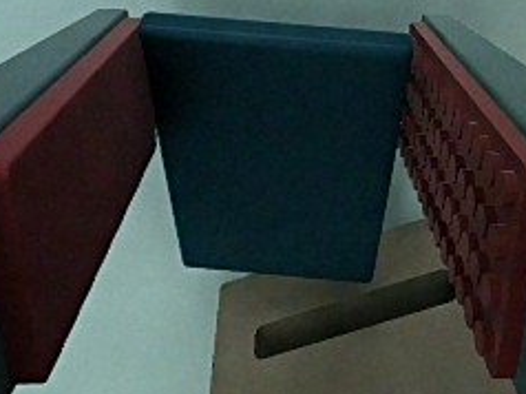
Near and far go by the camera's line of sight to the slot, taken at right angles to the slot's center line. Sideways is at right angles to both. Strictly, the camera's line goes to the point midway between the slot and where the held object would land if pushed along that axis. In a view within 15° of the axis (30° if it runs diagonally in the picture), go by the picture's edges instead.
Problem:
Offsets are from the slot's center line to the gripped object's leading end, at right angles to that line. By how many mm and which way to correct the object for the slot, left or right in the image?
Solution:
9 mm right
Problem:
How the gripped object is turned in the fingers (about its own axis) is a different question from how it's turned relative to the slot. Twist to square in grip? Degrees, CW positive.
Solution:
-6°
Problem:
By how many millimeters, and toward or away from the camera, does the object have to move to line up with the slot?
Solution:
10 mm toward the camera.
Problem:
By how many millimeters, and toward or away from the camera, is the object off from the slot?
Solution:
10 mm away from the camera.
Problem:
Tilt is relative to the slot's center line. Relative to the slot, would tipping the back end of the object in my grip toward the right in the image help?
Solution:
No
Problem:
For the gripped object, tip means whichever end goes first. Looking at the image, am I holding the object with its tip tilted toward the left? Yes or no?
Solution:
Yes
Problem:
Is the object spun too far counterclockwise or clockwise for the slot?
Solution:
Clockwise
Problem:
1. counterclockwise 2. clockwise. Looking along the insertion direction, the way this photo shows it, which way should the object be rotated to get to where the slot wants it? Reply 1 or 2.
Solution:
1
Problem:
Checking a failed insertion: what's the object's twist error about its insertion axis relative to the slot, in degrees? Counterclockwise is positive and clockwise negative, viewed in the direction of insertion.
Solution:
-10°
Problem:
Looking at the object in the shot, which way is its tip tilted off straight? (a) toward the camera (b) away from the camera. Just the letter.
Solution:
b
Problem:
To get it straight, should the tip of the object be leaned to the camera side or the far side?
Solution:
Lean it 22° to the camera side.
